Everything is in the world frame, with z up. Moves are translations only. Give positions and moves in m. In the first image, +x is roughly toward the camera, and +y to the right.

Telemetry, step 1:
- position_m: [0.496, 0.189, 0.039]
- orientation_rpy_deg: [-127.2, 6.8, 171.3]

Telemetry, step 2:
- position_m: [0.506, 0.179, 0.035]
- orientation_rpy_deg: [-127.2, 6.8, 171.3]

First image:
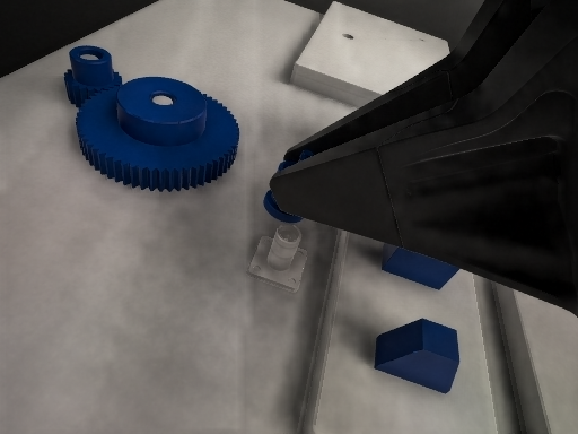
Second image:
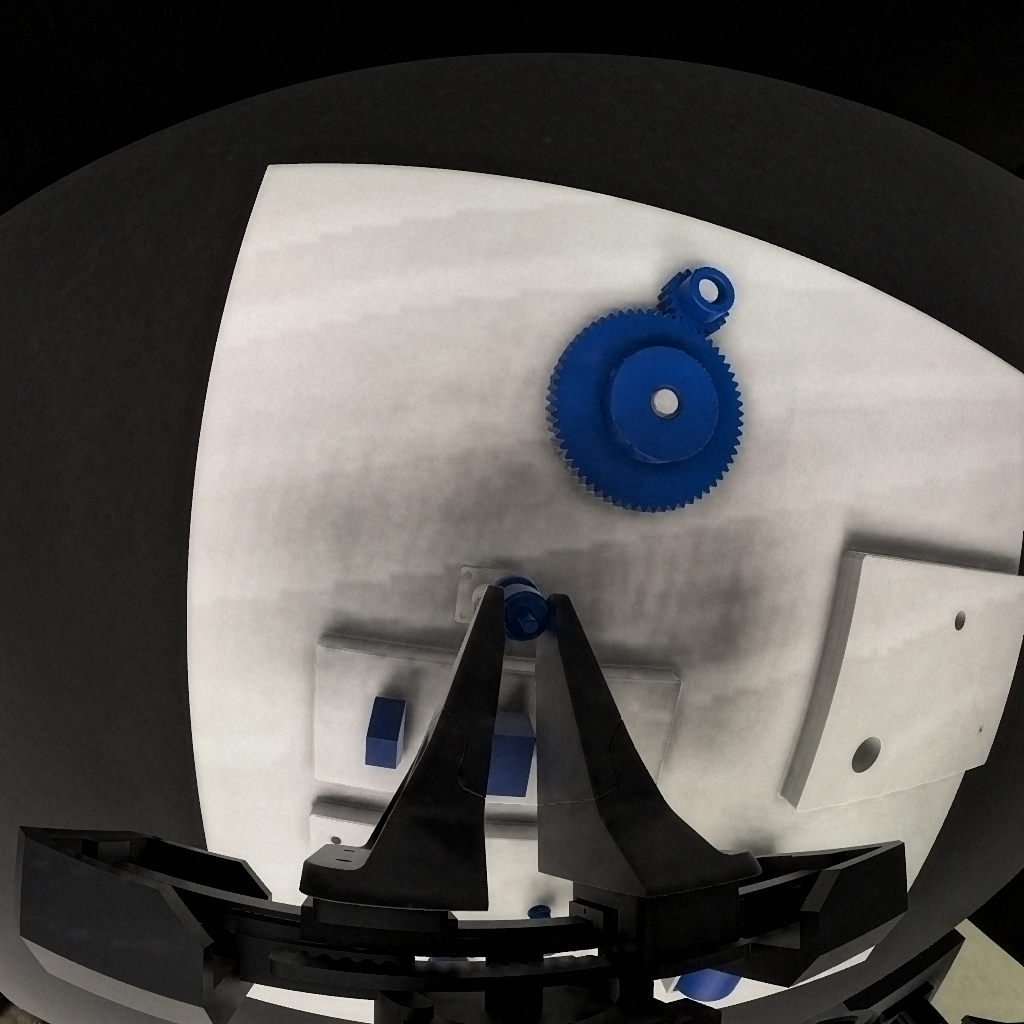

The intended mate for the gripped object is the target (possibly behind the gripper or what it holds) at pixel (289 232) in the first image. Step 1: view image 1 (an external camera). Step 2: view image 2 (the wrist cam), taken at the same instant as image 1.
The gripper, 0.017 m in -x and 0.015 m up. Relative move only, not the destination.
[-0.017, 0.000, 0.015]
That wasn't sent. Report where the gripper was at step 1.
[0.496, 0.189, 0.039]
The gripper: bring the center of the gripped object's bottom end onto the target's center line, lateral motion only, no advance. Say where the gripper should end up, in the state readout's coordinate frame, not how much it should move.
[0.513, 0.182, 0.035]
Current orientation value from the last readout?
[-127.2, 6.8, 171.3]
